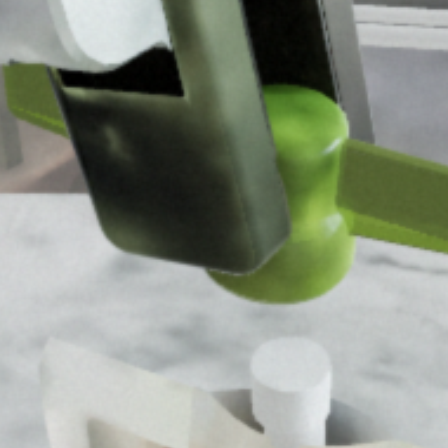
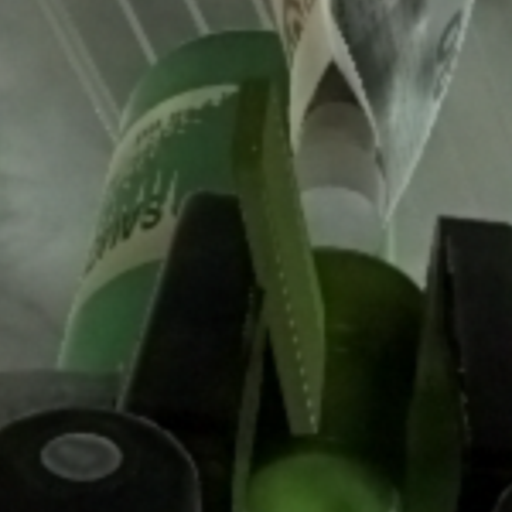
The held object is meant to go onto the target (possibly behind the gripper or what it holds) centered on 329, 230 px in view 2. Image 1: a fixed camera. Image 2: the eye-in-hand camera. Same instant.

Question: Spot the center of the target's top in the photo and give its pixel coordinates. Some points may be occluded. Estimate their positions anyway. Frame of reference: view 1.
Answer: (290, 363)

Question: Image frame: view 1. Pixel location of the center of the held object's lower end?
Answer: (273, 262)

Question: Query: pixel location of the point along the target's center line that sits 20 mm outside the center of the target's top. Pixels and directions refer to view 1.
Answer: (289, 233)

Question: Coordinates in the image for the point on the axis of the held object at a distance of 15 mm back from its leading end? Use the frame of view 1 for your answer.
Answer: (282, 158)

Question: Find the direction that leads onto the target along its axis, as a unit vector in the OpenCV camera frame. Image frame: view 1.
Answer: [-0.02, 0.74, 0.67]

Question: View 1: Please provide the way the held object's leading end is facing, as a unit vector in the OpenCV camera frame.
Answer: [-0.09, 0.70, 0.71]

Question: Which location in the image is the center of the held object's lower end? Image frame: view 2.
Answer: (329, 309)

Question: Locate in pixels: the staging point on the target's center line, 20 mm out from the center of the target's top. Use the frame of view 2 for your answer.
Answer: (321, 374)

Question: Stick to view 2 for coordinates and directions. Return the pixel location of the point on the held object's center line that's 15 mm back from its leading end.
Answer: (320, 446)

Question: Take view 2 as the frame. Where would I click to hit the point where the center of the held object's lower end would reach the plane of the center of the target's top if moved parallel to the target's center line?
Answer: (335, 208)

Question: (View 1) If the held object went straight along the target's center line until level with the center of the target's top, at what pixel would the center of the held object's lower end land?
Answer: (275, 354)

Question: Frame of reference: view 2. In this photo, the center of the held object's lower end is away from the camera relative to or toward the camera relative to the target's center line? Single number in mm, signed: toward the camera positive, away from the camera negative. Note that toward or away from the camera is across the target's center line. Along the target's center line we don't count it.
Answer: 2

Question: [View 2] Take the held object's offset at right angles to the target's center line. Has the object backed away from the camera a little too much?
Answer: No

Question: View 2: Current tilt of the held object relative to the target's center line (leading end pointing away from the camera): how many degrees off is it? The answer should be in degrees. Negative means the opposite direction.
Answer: -5

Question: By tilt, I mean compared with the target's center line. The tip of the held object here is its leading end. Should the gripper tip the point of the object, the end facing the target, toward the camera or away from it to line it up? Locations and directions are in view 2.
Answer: Away from it

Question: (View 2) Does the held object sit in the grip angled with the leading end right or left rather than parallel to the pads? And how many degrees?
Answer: 0 degrees

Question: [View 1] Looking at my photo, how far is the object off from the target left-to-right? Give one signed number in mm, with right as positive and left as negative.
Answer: -2 mm

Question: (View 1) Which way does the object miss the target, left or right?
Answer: left
